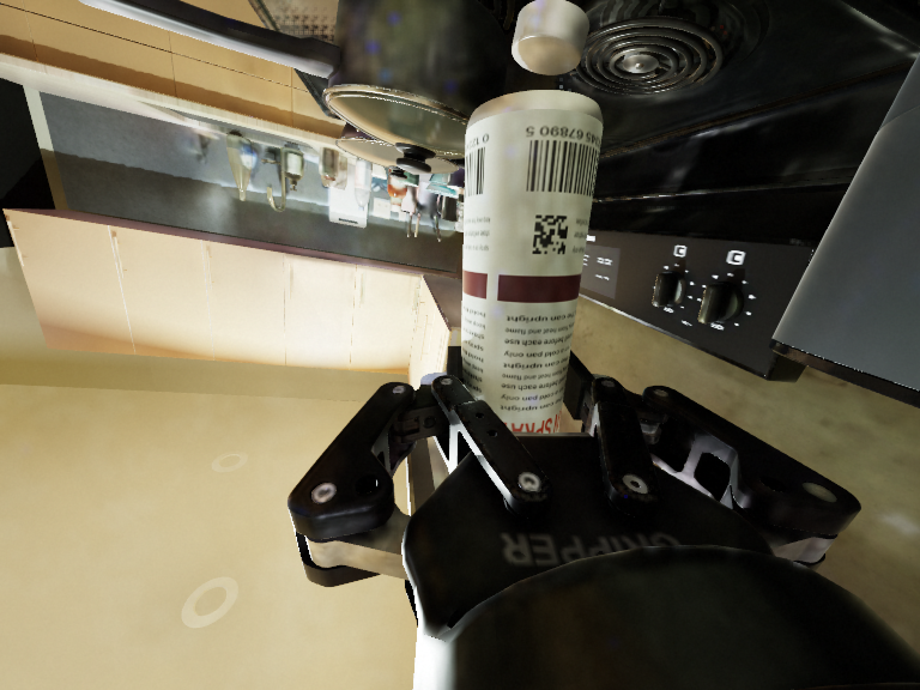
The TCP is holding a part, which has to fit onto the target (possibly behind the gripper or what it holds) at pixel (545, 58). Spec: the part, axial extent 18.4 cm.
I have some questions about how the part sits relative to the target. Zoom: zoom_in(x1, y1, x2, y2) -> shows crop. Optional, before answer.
zoom_in(360, 0, 780, 420)
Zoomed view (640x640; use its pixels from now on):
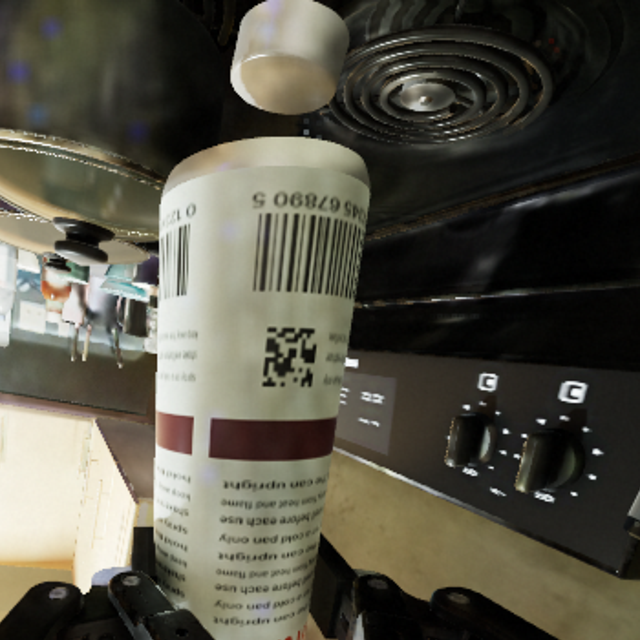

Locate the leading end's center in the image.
(262, 179)

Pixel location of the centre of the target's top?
(281, 88)

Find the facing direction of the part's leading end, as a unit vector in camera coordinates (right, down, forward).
[0.02, -0.94, -0.33]

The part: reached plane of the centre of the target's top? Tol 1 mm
No

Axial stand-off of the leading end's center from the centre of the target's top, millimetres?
19.0 mm

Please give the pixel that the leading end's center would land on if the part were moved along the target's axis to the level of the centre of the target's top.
(283, 88)

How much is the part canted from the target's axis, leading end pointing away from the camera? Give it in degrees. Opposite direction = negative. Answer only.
+1
